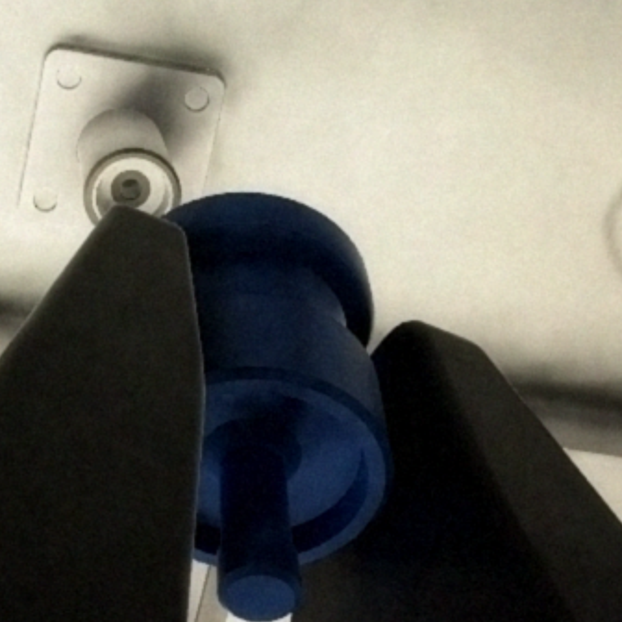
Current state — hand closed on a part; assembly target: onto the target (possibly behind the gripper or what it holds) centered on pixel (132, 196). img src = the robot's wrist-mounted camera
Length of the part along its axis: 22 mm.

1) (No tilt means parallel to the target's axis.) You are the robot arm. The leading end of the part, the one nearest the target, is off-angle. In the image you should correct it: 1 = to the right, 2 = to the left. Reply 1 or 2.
2
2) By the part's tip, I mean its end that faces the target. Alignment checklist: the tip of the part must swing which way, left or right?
left
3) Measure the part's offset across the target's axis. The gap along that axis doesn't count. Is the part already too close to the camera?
Yes
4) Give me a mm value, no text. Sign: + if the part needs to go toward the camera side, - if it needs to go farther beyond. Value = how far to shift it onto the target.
-3.5
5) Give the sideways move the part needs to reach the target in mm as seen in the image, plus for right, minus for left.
-4.9 mm
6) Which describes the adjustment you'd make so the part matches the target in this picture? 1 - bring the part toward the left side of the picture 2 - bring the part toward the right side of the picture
1
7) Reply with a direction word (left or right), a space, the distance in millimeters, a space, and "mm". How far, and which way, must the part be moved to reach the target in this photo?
left 4.9 mm
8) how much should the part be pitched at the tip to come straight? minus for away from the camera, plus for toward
-12°
